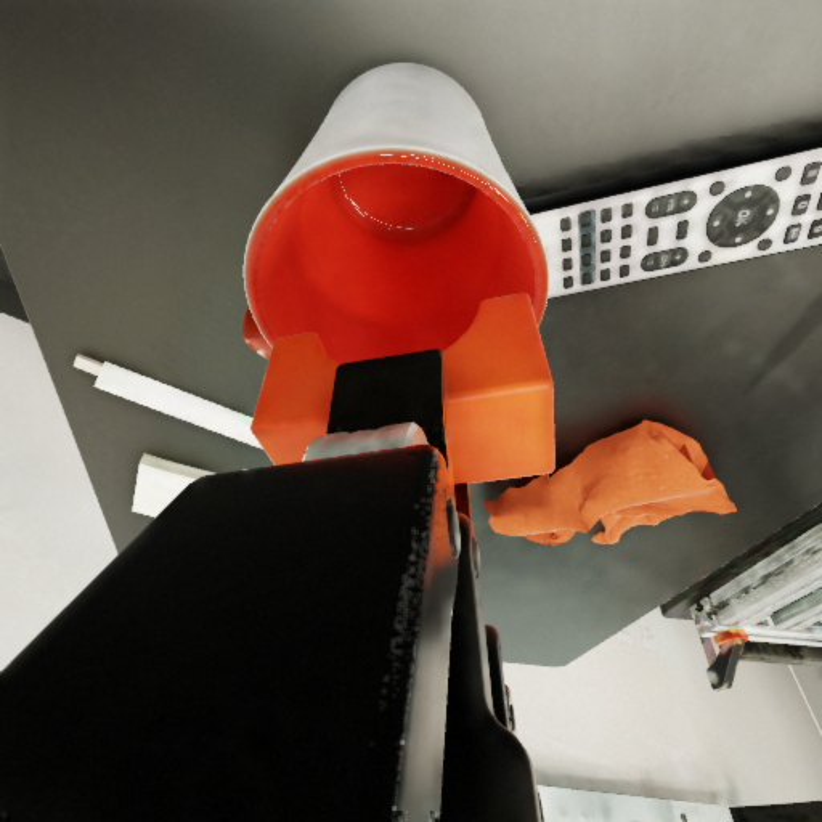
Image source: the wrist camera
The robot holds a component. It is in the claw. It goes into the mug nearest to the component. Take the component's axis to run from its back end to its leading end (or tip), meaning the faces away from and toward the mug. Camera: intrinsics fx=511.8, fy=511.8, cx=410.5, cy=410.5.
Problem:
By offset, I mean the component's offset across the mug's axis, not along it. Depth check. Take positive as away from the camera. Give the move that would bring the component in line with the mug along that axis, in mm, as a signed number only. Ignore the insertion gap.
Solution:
+6.1
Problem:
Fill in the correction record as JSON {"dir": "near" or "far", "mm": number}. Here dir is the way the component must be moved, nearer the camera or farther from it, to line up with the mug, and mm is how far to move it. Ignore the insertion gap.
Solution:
{"dir": "far", "mm": 6.1}
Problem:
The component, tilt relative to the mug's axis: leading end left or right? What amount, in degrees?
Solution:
1 degree left
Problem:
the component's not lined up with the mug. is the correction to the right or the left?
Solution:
to the left
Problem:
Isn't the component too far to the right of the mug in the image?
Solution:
Yes
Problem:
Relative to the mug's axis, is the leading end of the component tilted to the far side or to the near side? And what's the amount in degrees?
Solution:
0 degrees
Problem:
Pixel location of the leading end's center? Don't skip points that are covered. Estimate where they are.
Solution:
[409, 360]
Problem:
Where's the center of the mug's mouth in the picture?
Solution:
[396, 306]
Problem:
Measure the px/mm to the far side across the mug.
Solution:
2.7
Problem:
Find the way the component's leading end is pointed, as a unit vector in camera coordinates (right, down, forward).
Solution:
[0.00, -0.73, 0.68]
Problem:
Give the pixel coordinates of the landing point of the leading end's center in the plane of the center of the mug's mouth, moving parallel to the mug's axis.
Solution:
[411, 290]
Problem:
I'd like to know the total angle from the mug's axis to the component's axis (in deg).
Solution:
1
